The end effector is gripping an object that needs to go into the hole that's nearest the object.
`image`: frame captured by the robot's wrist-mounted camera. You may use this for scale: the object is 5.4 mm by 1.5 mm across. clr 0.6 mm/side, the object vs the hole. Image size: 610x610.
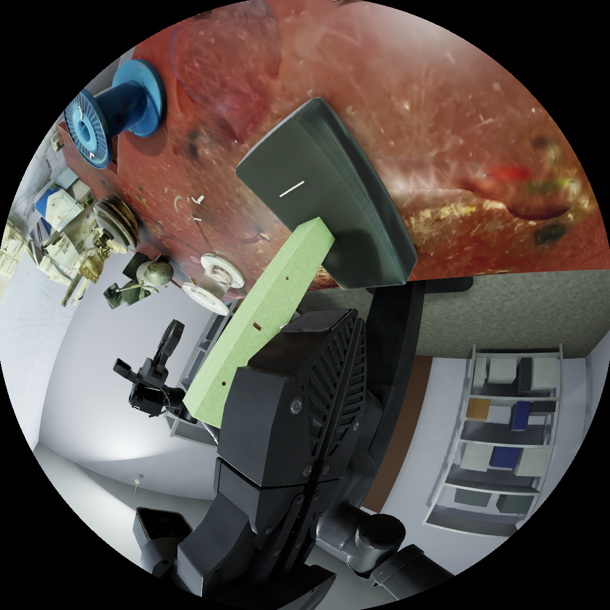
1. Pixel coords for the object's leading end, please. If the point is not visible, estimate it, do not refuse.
(282, 329)
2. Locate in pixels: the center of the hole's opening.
(257, 326)
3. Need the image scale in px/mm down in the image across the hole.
1.5
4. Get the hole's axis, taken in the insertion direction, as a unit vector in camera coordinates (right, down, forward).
[-0.69, 0.03, 0.72]
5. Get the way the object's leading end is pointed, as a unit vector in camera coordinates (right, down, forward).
[-0.82, 0.22, 0.53]
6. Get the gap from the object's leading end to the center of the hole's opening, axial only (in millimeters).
27.4 mm
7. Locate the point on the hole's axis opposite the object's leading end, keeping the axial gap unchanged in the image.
(282, 328)
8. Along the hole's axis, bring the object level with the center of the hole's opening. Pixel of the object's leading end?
(257, 327)
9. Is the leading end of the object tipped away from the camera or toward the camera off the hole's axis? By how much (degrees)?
Unclear from this view: probably between 24° toward and 33° away. A closer look or another angle would help.
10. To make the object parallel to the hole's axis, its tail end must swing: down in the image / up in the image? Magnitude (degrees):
Unclear from this view: probably between 36° up and 21° down. I'd look again from closer, or from another side.
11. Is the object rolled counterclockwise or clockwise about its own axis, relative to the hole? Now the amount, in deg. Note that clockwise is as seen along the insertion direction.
Hard to tell from this view: probably between 32° clockwise and 3° counterclockwise. I'd look again from closer, or from another side.
